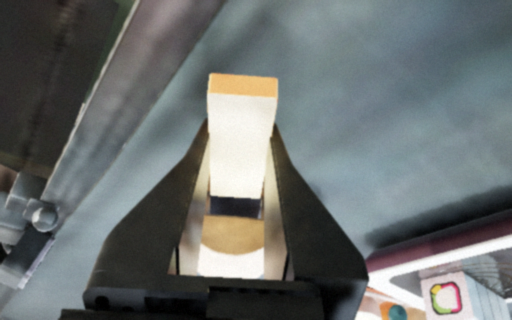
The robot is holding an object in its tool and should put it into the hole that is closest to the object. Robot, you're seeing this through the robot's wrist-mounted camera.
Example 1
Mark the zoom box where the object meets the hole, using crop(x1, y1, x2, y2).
crop(80, 50, 320, 290)
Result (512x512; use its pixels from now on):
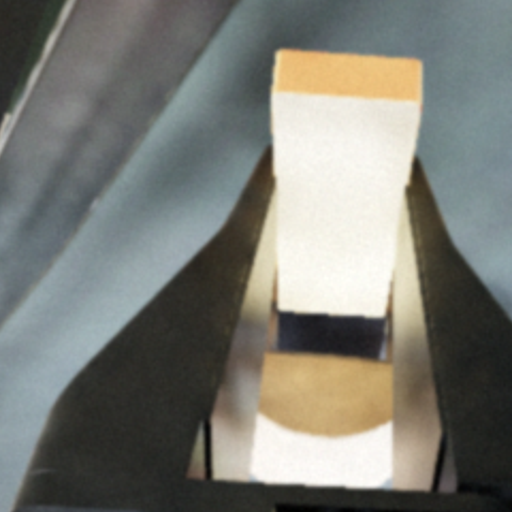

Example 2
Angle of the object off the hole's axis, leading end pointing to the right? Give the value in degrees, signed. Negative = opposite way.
1

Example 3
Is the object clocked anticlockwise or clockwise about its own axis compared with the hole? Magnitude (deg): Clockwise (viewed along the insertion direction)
Anticlockwise, 2°

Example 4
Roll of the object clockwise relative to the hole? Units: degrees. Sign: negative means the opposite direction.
-2

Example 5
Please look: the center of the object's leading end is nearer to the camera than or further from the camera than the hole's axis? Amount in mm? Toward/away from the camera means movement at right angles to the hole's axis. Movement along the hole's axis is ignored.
Further, 4 mm

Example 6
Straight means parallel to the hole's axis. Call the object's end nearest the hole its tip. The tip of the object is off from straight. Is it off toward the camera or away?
away

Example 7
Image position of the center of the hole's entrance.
(330, 332)

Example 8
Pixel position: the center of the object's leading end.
(332, 296)

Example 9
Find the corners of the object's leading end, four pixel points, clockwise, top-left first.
(281, 275), (385, 281), (384, 317), (278, 311)

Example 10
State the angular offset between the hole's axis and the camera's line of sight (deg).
29°

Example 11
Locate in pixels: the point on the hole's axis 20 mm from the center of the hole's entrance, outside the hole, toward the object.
(335, 288)

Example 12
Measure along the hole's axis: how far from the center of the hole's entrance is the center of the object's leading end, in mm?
9 mm

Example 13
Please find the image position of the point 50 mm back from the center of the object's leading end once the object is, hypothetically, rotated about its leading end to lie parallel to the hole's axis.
(345, 160)

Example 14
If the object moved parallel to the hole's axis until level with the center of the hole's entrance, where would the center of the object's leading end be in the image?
(330, 316)

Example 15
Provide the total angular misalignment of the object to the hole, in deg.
2°
